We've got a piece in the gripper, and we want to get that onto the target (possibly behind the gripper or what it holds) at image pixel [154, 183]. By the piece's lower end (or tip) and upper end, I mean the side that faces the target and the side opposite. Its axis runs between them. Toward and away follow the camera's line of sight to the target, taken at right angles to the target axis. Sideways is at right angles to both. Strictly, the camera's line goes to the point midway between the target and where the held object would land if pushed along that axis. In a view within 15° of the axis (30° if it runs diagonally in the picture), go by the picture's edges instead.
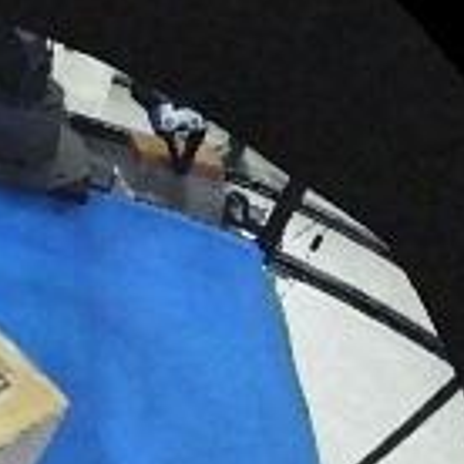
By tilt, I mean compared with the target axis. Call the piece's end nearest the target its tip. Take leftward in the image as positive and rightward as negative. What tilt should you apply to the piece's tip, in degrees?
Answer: 11°

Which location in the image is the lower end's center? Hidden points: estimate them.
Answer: (175, 169)

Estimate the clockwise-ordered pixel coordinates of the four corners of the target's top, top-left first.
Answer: (58, 127), (218, 178), (251, 253), (75, 193)

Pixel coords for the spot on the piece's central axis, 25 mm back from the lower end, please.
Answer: (177, 151)

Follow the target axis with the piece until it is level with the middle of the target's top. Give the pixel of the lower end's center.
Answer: (166, 190)

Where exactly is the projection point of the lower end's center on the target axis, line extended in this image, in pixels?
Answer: (162, 162)
